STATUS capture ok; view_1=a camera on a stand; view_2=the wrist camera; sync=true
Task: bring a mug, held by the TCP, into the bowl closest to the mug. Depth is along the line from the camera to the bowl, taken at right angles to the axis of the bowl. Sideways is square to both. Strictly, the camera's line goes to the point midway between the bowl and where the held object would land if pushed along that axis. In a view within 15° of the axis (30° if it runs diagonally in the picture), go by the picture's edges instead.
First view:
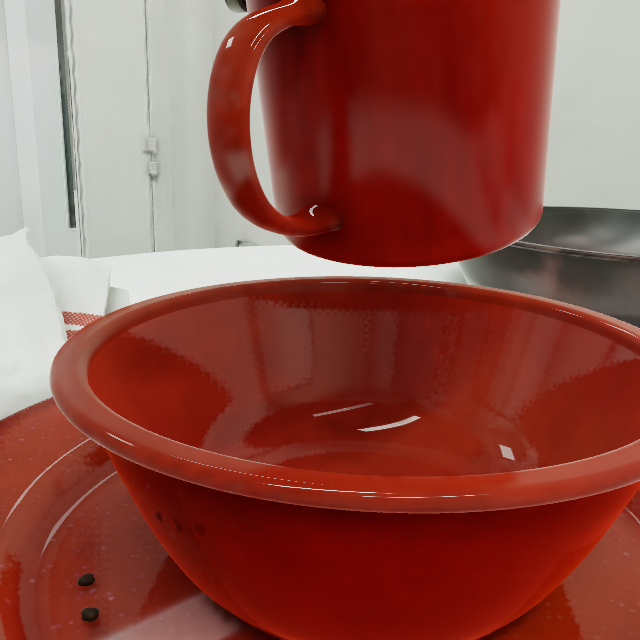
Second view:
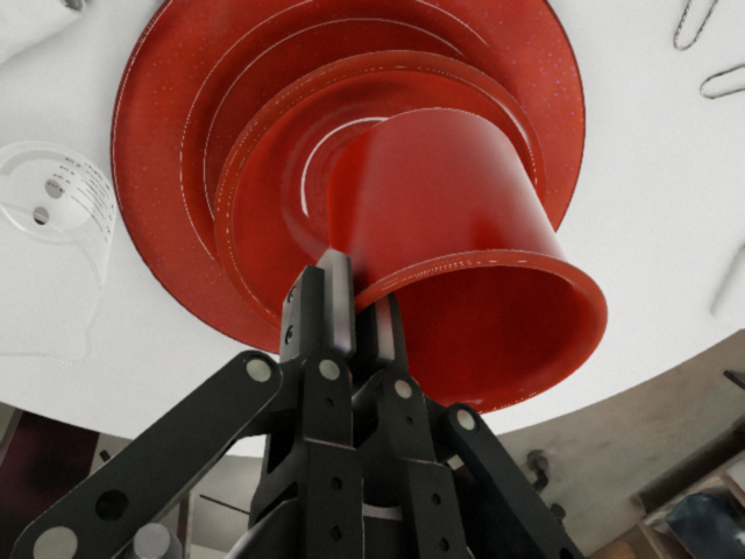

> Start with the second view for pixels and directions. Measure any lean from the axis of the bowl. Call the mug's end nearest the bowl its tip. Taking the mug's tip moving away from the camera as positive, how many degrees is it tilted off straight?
-10°
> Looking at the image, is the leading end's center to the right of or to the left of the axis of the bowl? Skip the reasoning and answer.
right
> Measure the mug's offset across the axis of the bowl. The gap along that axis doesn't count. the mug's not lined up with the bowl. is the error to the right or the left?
to the right
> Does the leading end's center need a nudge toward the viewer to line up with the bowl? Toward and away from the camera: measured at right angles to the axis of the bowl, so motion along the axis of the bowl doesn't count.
no
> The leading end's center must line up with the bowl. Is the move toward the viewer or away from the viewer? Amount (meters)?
0.0272 m away
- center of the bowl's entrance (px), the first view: [371, 341]
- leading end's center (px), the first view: [406, 215]
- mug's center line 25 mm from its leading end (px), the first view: [404, 134]
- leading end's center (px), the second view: [422, 190]
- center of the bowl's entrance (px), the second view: [386, 227]
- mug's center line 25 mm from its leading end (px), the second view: [433, 232]
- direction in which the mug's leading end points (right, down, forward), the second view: [-0.10, -0.75, 0.65]
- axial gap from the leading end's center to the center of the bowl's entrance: 0.0305 m
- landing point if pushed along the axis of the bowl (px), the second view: [405, 161]
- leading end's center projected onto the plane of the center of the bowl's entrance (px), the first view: [400, 311]
